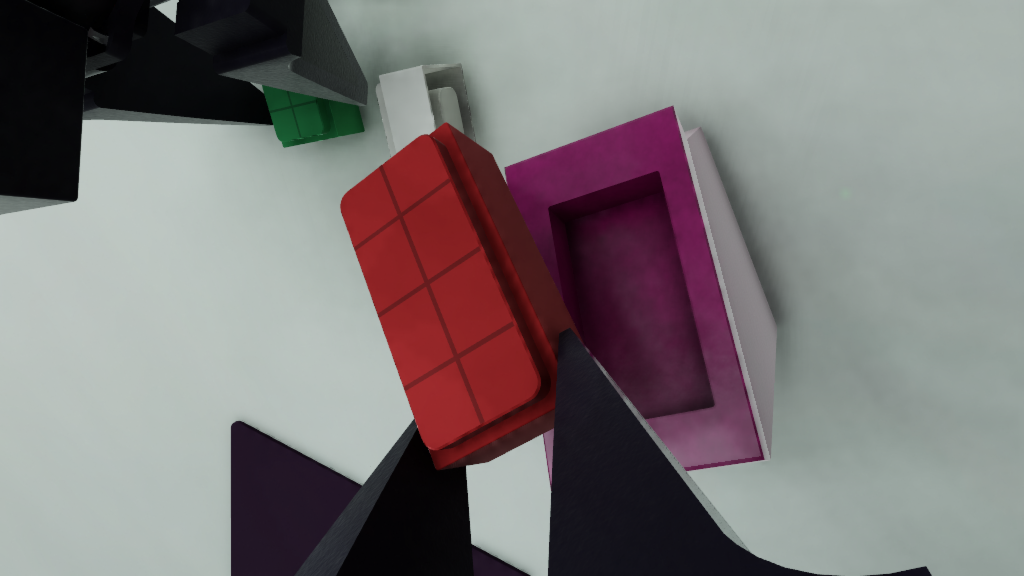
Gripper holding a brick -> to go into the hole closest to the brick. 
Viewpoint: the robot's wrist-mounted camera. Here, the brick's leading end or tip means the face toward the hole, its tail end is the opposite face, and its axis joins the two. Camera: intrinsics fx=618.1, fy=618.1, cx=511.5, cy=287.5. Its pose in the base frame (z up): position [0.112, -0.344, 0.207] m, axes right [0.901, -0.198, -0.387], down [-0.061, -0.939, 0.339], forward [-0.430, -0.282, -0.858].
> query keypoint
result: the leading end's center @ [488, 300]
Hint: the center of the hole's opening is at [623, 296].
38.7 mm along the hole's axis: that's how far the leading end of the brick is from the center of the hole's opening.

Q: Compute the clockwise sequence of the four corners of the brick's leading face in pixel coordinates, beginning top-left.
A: [392, 223], [491, 152], [610, 398], [485, 463]

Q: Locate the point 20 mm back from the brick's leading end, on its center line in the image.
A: [439, 286]

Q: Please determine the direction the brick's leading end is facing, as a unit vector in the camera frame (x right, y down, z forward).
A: [0.46, 0.16, 0.87]

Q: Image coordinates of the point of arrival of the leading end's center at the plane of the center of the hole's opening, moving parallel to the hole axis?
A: [552, 332]

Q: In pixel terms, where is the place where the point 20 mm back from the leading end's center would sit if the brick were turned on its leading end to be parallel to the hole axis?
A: [441, 277]

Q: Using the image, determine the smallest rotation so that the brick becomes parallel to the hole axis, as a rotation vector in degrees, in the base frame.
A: [-5, 1, -1]

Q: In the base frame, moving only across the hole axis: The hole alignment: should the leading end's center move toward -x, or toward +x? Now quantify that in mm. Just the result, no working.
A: +x, 20.0 mm

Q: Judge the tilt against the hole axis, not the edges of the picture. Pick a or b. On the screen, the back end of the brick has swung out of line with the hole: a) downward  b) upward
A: a

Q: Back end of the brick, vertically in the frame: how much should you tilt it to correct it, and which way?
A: 5°, up

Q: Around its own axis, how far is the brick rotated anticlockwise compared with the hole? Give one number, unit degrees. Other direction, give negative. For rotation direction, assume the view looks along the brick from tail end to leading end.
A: 15

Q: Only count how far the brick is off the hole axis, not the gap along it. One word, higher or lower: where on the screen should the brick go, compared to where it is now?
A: higher

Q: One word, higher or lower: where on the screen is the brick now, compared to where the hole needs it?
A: lower

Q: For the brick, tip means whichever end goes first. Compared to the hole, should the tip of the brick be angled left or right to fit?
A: Left.

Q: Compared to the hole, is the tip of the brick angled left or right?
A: Right.
